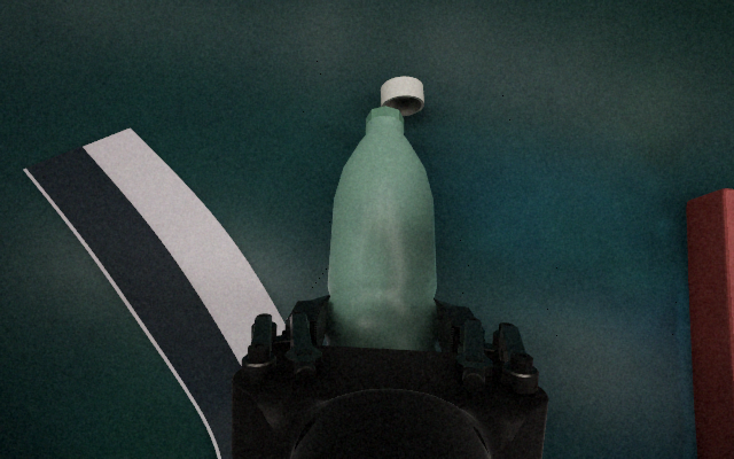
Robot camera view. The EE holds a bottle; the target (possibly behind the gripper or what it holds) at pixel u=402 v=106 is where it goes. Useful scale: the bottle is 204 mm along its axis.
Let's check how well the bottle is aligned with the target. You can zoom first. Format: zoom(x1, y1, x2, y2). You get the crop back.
zoom(260, 40, 510, 290)
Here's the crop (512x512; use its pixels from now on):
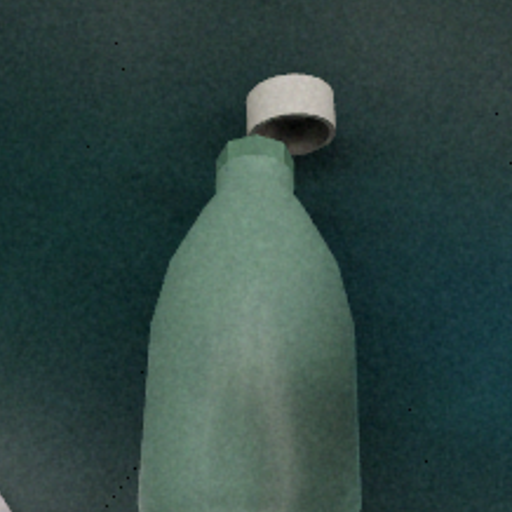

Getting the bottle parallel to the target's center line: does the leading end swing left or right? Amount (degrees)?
2.8° left

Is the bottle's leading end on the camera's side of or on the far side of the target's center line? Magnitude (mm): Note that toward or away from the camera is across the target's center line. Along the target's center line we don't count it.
16.0 mm to the camera's side

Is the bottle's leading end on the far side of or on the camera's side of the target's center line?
camera's side

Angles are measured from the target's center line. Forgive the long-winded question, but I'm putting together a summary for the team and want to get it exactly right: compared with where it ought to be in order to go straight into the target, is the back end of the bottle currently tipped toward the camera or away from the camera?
Toward

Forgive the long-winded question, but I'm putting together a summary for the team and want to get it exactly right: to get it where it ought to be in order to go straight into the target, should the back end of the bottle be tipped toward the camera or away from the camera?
Away

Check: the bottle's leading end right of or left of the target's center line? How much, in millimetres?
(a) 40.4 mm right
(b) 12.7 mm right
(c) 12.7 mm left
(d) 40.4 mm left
c

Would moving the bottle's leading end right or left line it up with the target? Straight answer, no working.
right
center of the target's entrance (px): (291, 135)
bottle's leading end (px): (255, 160)
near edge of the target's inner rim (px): (291, 116)
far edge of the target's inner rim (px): (291, 153)
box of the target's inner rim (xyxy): [253, 116, 329, 153]
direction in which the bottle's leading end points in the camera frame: [0.03, -0.91, 0.41]
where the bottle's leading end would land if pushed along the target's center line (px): (253, 115)
